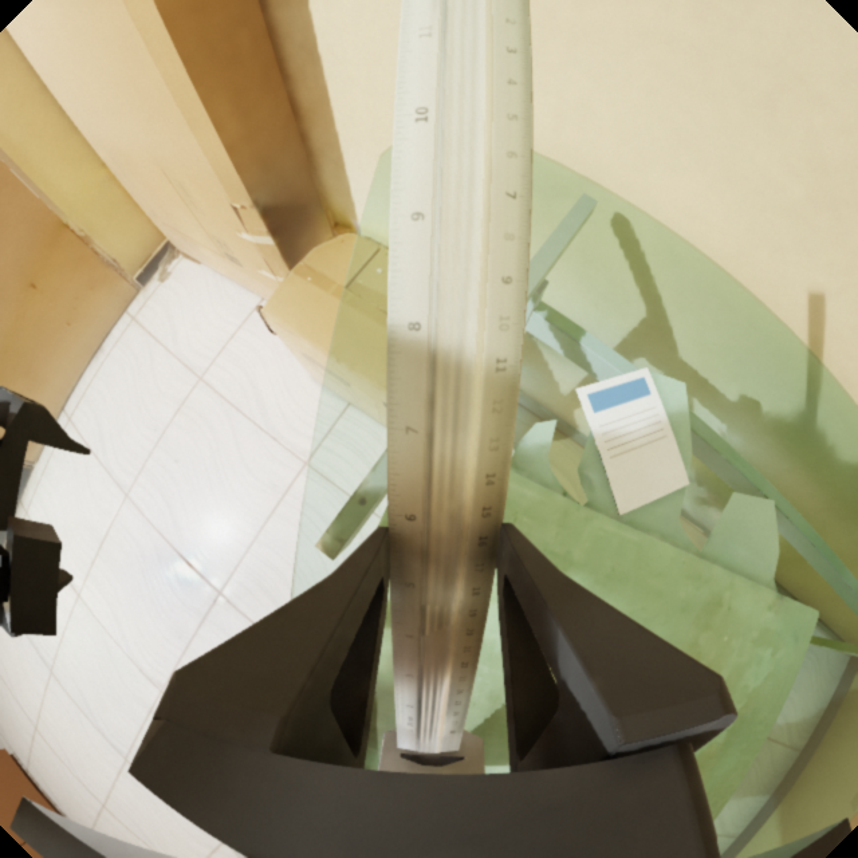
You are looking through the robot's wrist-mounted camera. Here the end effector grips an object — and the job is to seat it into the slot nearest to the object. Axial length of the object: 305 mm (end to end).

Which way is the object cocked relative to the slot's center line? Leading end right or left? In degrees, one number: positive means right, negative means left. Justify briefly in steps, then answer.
Leading end at (428, 750)
50 mm back along its center line: (431, 708)
If it were straight, that would be at (434, 704)
The difference has a component of 2.0 px left
At about 2.32 px/mm, that's 2.0 / 2.32 = 0.9 mm
Its back end leans asin(0.9 / 50) = 1° that way, so its leading end points right
So: +1
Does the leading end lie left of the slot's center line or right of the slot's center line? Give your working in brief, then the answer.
Leading end at (428, 750), slot at (432, 760)
Gap along the axis ≈ 14.7 mm
Pushed straight in, it lands at (426, 761)
Its miss has a component of 5.8 px left
Scale that way ≈ 1.84 px/mm
Offset = 5.8 / 1.84 = 3.2 mm
So: left
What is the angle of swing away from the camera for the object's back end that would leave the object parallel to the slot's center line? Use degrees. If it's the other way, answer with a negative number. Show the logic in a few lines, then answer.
If it were straight, the object would be seen about 26° from end-on
It's seen about 23° from end-on
Its back end leans 26 - 23 = 3° closer to the camera, so its leading end points farther from the camera
So: +3
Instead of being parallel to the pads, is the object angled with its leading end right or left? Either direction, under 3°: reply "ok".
ok
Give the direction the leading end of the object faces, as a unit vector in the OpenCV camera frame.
[-0.03, 0.93, 0.36]
